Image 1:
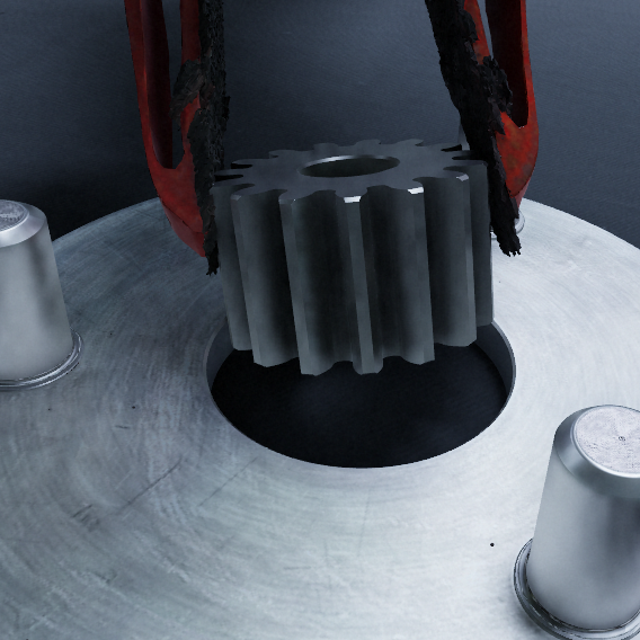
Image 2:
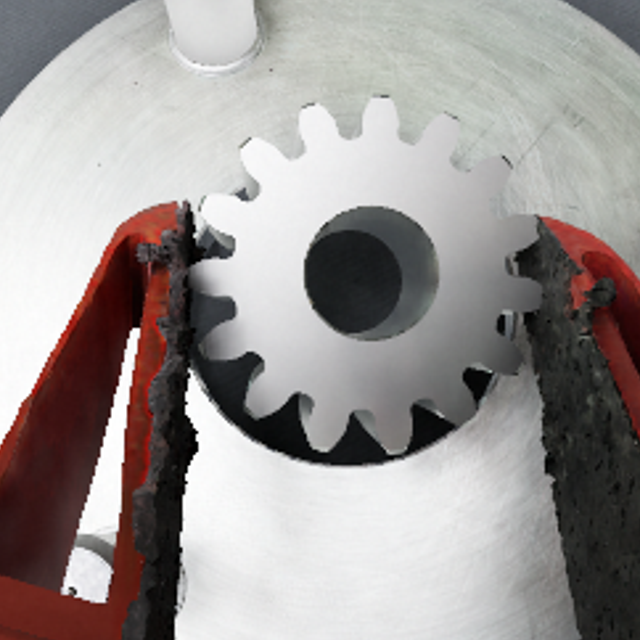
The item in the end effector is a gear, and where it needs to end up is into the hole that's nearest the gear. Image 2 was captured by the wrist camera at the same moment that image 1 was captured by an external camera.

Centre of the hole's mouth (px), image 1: (362, 354)
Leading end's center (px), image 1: (363, 319)
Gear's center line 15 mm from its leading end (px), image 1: (355, 230)
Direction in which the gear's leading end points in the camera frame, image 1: [0.06, 0.93, 0.35]
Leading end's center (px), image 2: (349, 281)
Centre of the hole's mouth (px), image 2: (348, 299)
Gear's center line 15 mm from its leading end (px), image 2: (361, 277)
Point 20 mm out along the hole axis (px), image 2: (350, 257)
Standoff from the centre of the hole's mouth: 8 mm
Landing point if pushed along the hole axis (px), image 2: (348, 296)
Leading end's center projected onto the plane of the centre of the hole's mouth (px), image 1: (362, 356)
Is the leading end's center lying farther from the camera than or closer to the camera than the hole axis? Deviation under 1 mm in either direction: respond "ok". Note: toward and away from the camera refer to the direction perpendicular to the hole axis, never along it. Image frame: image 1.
ok
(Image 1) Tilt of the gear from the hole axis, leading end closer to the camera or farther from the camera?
Closer
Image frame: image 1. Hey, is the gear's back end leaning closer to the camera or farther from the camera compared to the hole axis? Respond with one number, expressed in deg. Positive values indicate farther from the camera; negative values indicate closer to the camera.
14
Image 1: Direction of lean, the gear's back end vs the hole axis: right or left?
Left
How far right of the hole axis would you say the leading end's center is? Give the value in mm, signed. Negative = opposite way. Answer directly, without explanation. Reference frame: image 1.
0
